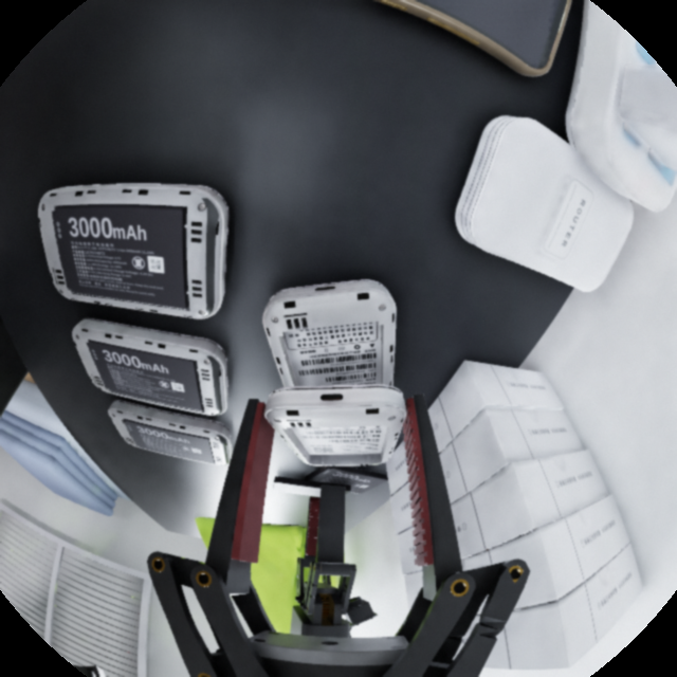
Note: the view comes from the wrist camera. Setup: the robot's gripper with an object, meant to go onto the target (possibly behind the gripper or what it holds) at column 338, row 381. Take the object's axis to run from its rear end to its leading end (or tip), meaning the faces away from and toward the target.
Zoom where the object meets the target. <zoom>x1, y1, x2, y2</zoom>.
<zoom>140, 210, 460, 530</zoom>
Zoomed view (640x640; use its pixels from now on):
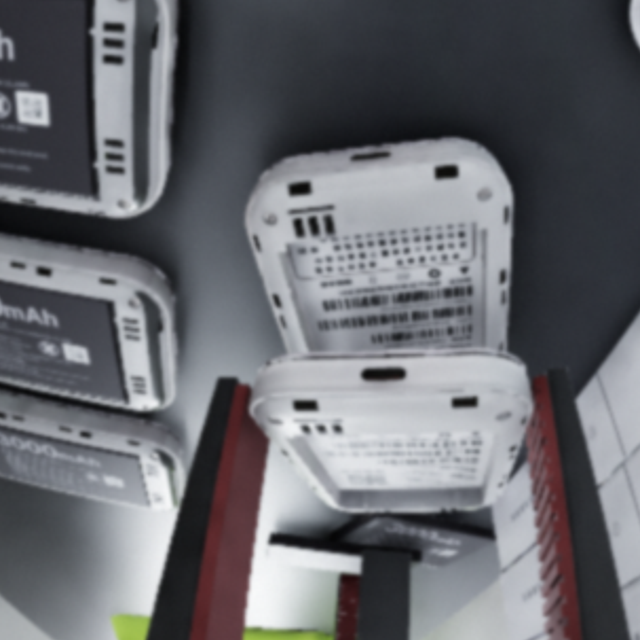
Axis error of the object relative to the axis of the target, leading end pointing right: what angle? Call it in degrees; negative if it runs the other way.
4
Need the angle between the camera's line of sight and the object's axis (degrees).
70
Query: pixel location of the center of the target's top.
(396, 342)
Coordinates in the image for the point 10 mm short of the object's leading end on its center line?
(402, 463)
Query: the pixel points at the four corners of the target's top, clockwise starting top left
(244, 198), (504, 168), (494, 431), (328, 447)
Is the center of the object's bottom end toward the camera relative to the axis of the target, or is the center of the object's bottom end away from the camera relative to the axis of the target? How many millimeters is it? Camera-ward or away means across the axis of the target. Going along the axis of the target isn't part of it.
23.4 mm away
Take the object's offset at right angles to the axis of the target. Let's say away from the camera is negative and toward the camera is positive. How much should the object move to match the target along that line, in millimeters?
+23.4 mm
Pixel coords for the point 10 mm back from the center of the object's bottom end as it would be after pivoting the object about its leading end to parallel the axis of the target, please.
(404, 460)
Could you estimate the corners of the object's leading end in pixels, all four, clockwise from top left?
(249, 347), (526, 338), (492, 474), (333, 477)
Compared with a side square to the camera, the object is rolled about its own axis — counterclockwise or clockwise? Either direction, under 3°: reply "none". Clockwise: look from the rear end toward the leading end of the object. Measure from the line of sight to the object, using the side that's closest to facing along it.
Counterclockwise
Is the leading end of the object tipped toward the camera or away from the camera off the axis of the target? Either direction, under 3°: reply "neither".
Toward
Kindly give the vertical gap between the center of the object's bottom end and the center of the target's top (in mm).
13.6
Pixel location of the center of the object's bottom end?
(402, 430)
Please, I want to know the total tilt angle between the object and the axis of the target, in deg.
13
